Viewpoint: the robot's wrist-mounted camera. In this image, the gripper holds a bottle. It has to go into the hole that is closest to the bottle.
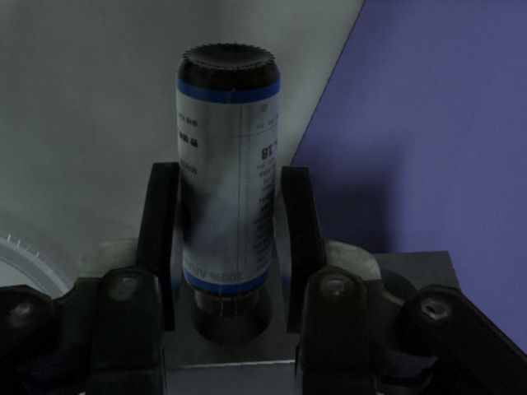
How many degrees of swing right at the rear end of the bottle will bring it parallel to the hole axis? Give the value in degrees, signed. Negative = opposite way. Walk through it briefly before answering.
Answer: Leading end at (226, 295)
50 mm back along its center line: (228, 136)
If it were straight, that would be at (214, 166)
The difference has a component of 16.3 px right
At about 4.27 px/mm, that's 16.3 / 4.27 = 3.8 mm
Its rear end leans asin(3.8 / 50) = 4° that way, so its leading end points left
Answer: -4
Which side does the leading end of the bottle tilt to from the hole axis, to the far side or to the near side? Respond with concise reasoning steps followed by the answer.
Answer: If it were straight, the bottle would be seen about 35° from end-on
It's seen about 50° from end-on
Its rear end leans 50 - 35 = 15° to the far side, so its leading end points to the near side
Answer: Near side
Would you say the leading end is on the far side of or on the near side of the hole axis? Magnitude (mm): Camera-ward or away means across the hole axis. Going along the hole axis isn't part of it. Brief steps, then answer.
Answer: Leading end at (226, 295), hole at (231, 308)
Gap along the axis ≈ 10.3 mm
Pushed straight in, it lands at (228, 315)
Its miss has a component of 6.8 px to the near side
Scale that way ≈ 2.82 px/mm
Offset = 6.8 / 2.82 = 2.4 mm
Answer: Near side, 2.4 mm
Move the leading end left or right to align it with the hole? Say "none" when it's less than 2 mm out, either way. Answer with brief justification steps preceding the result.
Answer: Leading end at (226, 295), hole at (231, 308)
Gap along the axis ≈ 10.3 mm
Pushed straight in, it lands at (228, 315)
Its miss has a component of 3.8 px left
Scale that way ≈ 3.35 px/mm
Offset = 3.8 / 3.35 = 1.1 mm
Answer: none
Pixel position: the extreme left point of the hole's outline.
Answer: (189, 312)
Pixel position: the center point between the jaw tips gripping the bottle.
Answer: (227, 193)
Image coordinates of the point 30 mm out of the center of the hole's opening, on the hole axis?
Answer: (226, 244)
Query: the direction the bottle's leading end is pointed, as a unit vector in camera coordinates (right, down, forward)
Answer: [-0.04, 0.86, 0.51]
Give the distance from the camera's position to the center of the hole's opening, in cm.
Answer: 18.4 cm
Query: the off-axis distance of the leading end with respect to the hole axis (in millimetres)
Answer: 2.7 mm
